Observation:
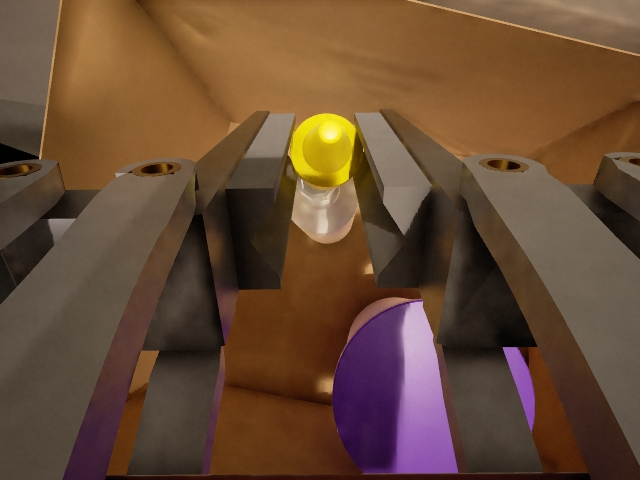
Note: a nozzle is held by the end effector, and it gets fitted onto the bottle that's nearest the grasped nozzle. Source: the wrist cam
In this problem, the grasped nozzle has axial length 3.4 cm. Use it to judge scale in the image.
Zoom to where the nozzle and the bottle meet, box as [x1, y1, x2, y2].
[280, 80, 450, 250]
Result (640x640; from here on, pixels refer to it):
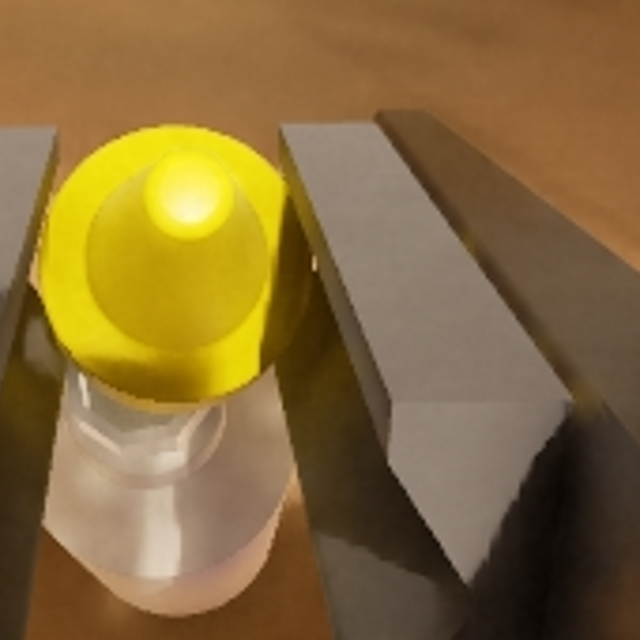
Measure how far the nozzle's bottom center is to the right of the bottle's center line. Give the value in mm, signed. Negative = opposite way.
5
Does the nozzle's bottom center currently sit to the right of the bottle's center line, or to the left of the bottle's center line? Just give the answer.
right
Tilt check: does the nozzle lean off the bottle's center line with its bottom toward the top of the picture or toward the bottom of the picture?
up
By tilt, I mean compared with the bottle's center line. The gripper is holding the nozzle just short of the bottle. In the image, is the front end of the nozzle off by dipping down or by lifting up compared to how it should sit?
up
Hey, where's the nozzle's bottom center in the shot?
(171, 289)
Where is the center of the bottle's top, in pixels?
(136, 372)
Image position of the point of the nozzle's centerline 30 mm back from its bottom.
(186, 206)
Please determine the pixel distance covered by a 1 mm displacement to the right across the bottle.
9.8
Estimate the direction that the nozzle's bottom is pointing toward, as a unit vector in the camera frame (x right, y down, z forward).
[-0.02, -0.05, 1.00]
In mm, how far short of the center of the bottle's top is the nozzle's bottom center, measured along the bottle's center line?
Hard to tell from nearly end-on: probably 29 to 45 mm. A side view would settle it.
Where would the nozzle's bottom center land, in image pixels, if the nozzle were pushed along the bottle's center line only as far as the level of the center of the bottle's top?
(184, 375)
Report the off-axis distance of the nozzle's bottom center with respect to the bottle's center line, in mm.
5 mm
